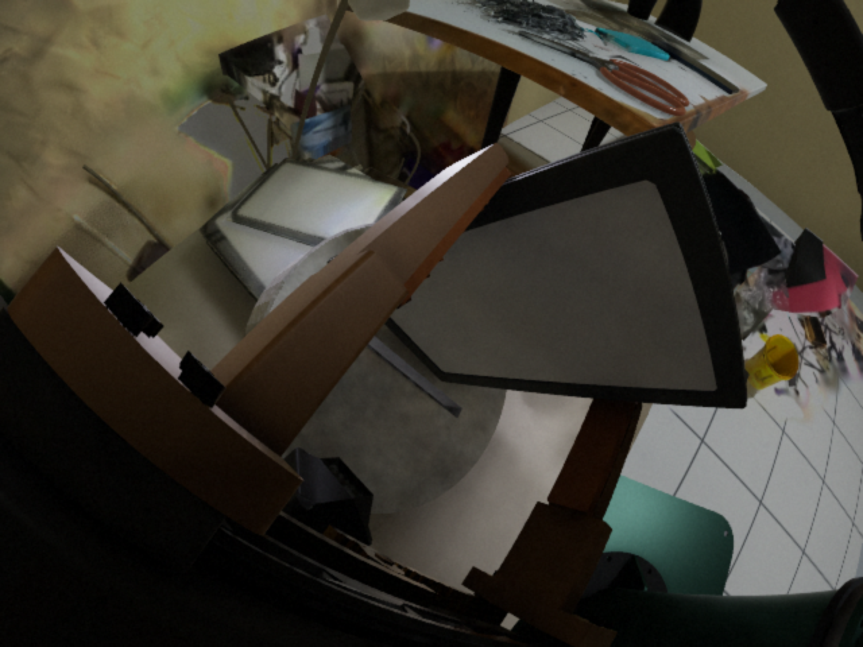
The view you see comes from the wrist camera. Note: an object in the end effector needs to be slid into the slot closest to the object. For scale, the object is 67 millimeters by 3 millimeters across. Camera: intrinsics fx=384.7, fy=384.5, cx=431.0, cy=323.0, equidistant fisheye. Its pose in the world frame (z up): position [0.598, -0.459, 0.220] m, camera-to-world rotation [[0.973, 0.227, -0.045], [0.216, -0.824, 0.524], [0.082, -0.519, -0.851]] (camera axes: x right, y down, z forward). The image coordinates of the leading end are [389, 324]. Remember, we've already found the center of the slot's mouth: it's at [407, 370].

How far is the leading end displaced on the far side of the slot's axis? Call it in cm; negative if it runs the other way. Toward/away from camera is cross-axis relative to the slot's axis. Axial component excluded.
-1.13
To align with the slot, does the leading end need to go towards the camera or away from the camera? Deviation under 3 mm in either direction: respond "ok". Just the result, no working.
away
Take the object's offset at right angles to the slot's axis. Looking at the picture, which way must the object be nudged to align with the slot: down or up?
Down
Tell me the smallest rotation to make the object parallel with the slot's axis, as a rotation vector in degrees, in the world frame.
[0, -1, 0]
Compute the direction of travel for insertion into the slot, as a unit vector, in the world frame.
[-0.60, 0.26, -0.76]
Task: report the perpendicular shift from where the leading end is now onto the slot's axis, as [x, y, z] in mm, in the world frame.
[12.5, -10.4, -13.5]
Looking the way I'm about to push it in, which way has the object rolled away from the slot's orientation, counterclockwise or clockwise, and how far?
Clockwise, 4°.
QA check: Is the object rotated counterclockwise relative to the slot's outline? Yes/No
No
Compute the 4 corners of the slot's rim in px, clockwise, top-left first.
[346, 312], [462, 408], [457, 418], [338, 323]
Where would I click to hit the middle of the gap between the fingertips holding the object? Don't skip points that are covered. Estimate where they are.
[568, 307]
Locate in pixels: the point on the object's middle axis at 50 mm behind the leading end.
[484, 318]
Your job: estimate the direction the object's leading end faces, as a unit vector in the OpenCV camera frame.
[-0.60, 0.04, 0.80]
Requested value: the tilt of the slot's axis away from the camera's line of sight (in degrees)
33°
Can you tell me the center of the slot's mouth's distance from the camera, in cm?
15.4 cm
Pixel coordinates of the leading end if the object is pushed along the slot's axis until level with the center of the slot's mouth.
[383, 325]
